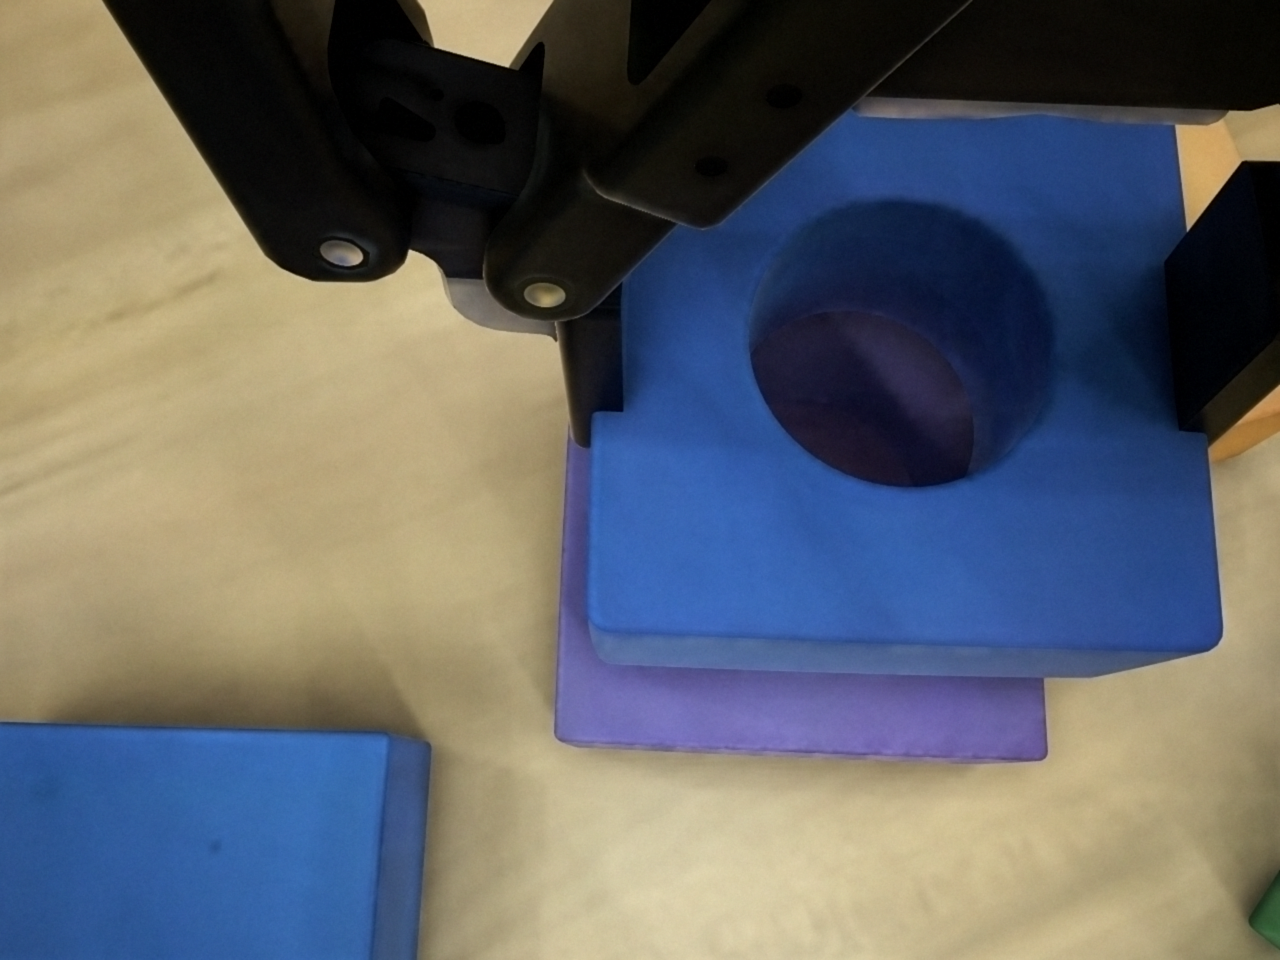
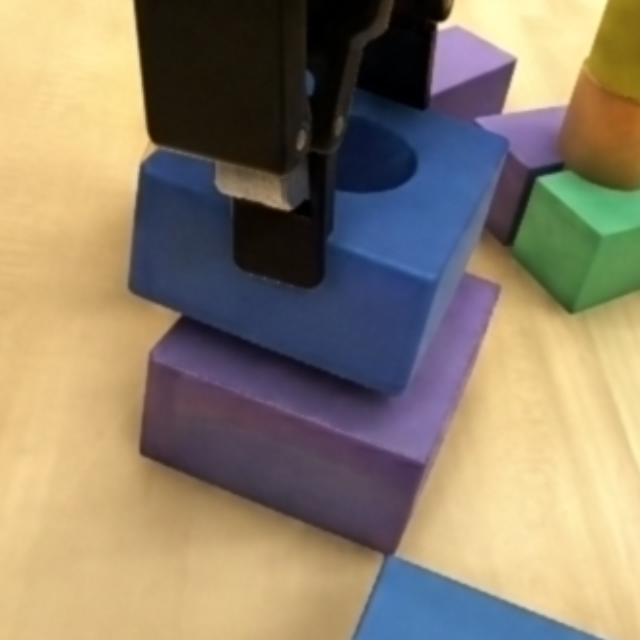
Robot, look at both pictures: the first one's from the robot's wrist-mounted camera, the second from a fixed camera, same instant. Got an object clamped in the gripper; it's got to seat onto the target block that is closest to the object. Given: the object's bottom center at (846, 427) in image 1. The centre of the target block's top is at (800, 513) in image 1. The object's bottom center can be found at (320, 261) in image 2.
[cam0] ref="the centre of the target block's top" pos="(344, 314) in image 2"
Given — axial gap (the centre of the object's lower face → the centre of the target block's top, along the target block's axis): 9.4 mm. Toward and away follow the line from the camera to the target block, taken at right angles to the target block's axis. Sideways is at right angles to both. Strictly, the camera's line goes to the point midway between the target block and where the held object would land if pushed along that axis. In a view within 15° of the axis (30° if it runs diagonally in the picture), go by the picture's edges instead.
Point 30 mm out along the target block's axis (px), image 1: (827, 462)
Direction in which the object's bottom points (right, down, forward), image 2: [-0.25, 0.83, 0.49]
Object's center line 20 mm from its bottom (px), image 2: (332, 204)
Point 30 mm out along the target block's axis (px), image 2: (364, 229)

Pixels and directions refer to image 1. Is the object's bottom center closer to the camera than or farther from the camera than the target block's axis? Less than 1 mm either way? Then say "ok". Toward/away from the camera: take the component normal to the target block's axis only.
Farther

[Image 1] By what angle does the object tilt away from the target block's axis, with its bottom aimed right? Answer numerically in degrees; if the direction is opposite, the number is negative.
-1
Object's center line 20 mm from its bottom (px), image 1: (870, 385)

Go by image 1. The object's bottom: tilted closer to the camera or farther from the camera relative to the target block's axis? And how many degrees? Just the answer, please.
0°
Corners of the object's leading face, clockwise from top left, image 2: (119, 292), (258, 154), (481, 237), (401, 403)
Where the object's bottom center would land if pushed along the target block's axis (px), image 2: (315, 287)
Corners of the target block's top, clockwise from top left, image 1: (573, 289), (1026, 302), (1053, 763), (549, 746)
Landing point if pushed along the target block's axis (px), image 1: (836, 445)
